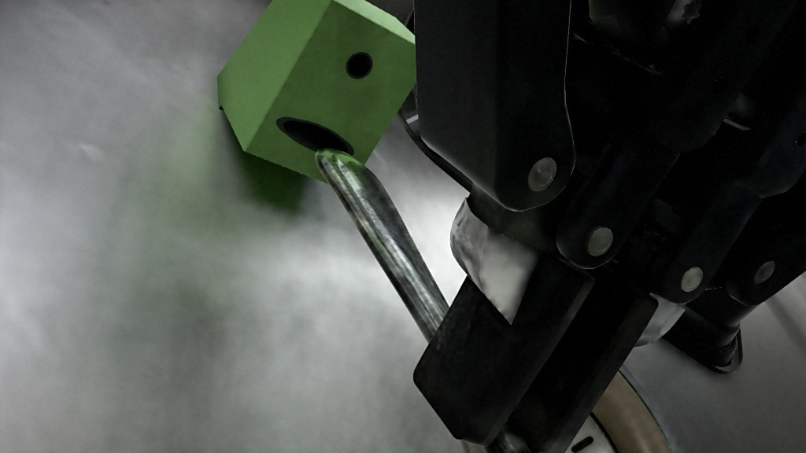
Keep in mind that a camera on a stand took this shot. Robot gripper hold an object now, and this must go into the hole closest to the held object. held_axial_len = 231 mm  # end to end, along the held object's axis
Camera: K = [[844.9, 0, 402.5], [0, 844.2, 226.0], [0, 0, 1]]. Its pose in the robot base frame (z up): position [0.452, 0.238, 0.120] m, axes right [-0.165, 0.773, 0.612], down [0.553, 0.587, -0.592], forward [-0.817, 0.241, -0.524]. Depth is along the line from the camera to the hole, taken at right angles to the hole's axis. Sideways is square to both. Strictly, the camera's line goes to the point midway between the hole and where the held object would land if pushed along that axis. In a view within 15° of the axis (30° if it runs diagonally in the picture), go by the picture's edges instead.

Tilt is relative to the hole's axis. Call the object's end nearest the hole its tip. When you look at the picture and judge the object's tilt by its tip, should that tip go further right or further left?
The tip should go further left.
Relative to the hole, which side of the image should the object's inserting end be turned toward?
Left
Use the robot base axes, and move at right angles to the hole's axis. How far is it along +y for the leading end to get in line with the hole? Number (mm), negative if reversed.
0
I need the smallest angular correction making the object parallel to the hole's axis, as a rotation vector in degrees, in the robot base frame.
[2, -3, -1]
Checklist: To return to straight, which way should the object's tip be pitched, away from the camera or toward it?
The tip should be pitched 2° away from the camera.
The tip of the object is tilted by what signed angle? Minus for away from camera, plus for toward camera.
+2°
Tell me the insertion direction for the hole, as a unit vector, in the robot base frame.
[-0.86, -0.41, -0.31]
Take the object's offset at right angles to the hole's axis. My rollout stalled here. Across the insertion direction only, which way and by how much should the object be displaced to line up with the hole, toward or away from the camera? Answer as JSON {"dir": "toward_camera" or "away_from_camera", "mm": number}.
{"dir": "away_from_camera", "mm": 1}
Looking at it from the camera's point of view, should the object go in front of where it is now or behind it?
behind
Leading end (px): [339, 153]
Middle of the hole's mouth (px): [316, 137]
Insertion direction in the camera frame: [-0.37, -0.53, 0.77]
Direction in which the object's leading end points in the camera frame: [-0.35, -0.57, 0.74]
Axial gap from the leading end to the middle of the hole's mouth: 16 mm
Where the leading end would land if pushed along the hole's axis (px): [322, 129]
